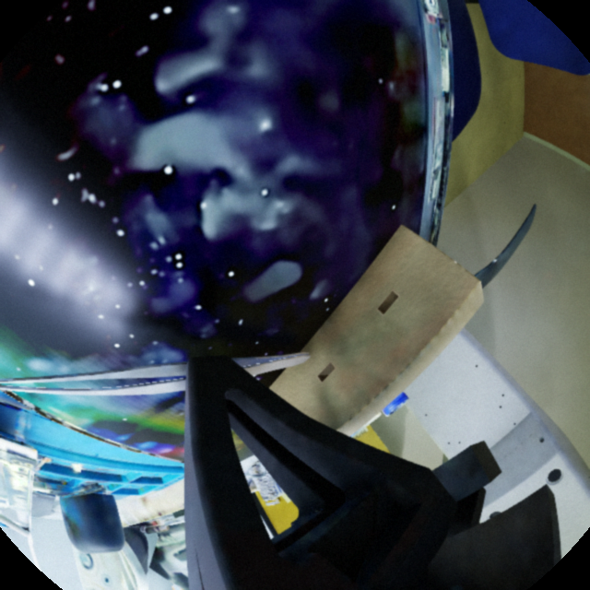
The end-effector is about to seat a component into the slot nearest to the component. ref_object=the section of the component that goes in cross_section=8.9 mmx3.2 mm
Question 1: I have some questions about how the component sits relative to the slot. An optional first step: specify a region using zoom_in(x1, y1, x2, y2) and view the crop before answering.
zoom_in(250, 310, 360, 420)
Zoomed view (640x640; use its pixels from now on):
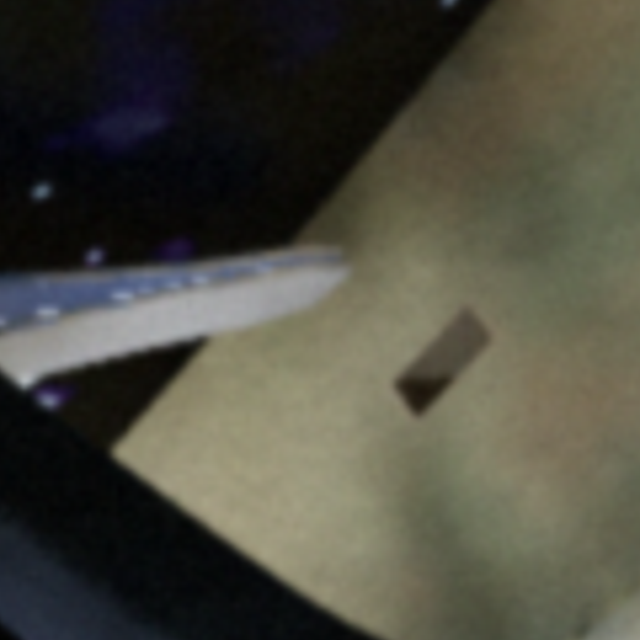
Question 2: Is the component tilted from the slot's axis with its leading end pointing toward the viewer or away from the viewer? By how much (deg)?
0°
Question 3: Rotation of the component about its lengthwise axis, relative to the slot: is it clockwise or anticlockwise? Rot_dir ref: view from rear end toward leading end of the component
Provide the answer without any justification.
Clockwise
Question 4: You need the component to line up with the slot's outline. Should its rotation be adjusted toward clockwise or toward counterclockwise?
It should be adjusted toward counterclockwise.
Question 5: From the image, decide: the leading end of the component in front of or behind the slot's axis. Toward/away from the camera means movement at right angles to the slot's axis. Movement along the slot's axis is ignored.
Behind
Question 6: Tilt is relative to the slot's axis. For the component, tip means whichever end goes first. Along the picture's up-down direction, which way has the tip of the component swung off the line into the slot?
Upward
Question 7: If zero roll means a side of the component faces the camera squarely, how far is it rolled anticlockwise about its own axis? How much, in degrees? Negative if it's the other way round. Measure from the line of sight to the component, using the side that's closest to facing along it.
25
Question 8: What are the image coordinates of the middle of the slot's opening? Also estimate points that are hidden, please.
(441,362)
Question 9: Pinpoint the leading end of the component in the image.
(325,276)
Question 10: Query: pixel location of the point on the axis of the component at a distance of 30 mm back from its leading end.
(36,328)
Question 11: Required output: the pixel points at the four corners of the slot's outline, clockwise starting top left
(466,303), (493,340), (417,419), (392,382)
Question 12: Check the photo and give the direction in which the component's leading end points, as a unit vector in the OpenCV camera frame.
[0.67, 0.06, 0.74]
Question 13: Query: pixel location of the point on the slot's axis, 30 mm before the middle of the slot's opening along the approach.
(159,365)
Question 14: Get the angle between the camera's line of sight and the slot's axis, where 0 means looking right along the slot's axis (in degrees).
36°
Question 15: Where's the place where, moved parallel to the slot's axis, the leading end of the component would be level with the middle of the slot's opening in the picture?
(345,277)
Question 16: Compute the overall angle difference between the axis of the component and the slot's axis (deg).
9°
